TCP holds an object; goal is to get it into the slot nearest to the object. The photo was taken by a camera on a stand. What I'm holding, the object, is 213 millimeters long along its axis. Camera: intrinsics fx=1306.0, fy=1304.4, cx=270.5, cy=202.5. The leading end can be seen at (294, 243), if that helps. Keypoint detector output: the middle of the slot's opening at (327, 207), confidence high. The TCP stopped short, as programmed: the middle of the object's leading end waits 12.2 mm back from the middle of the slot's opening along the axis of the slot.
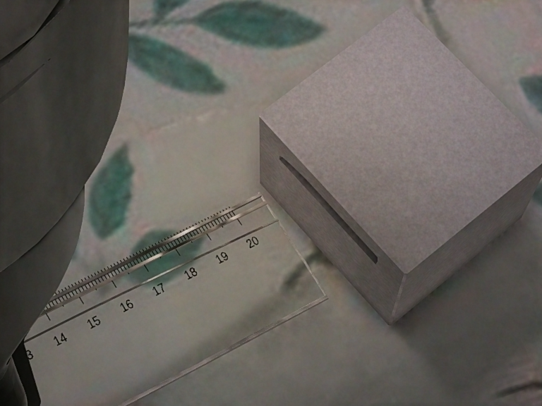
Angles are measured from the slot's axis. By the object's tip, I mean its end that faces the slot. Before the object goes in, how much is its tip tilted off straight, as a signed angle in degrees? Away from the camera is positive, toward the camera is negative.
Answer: +5.1°
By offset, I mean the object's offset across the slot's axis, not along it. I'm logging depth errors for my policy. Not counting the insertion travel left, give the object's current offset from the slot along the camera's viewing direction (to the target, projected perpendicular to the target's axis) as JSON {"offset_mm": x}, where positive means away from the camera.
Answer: {"offset_mm": 7}
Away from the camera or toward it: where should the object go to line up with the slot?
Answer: Toward it
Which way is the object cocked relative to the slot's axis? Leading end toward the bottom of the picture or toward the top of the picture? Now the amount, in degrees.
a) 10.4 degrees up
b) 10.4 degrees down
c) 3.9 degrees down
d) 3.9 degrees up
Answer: b
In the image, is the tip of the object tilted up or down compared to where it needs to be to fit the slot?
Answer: down
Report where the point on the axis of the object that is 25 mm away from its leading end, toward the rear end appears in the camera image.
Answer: (217, 283)
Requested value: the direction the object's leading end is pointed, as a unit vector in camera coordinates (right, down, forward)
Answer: [0.85, -0.43, 0.32]
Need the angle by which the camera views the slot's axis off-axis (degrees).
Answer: 74.1 degrees
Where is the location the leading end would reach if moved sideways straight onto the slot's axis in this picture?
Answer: (294, 233)
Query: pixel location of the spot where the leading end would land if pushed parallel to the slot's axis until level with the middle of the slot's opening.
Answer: (327, 217)
